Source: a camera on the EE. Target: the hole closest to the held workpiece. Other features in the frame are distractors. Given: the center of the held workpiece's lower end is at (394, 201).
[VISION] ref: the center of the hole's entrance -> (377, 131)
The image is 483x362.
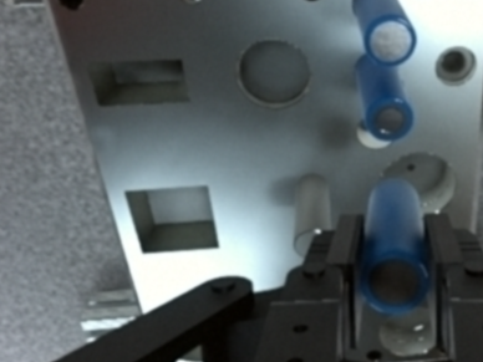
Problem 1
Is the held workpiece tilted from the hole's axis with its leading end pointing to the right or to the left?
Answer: right
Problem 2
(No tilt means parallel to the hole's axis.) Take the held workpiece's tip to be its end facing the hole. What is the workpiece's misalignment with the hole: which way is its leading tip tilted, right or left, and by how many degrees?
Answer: Right, 4 degrees
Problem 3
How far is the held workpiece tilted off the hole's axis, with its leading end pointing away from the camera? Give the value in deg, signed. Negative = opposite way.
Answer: 17
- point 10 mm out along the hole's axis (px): (379, 141)
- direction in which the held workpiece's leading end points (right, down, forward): [0.03, -0.22, 0.97]
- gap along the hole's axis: 57.9 mm
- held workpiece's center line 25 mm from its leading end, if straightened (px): (404, 245)
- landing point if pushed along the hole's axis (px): (376, 129)
